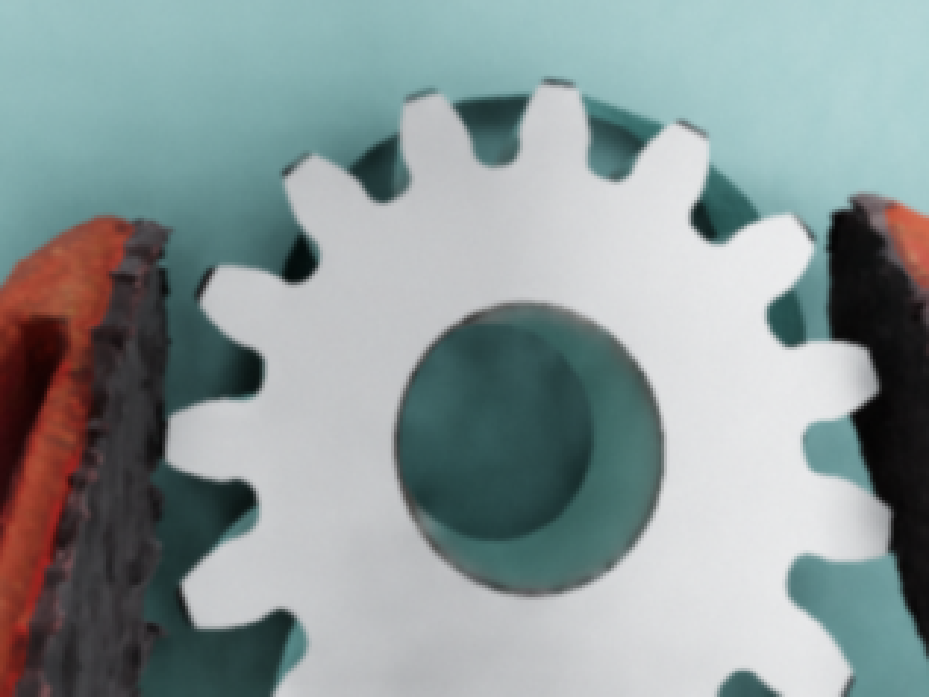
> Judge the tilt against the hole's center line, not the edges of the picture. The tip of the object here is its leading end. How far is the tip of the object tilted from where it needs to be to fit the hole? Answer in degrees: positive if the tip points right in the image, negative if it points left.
+3.3°
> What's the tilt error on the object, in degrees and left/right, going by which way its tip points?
3.3° right
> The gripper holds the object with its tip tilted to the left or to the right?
The tip is tilted to the right.
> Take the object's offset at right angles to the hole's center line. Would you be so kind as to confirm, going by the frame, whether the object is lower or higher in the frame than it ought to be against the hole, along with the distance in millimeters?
Lower, 3.4 mm
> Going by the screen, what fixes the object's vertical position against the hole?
Bring it higher
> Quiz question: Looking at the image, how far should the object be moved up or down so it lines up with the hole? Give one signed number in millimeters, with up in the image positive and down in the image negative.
+3.4 mm
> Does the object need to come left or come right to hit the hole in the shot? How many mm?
Right, 4.4 mm
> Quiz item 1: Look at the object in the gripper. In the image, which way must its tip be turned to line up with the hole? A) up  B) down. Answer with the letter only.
A
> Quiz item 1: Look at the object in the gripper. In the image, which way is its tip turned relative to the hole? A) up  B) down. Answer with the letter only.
B
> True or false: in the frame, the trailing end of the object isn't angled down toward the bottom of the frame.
True
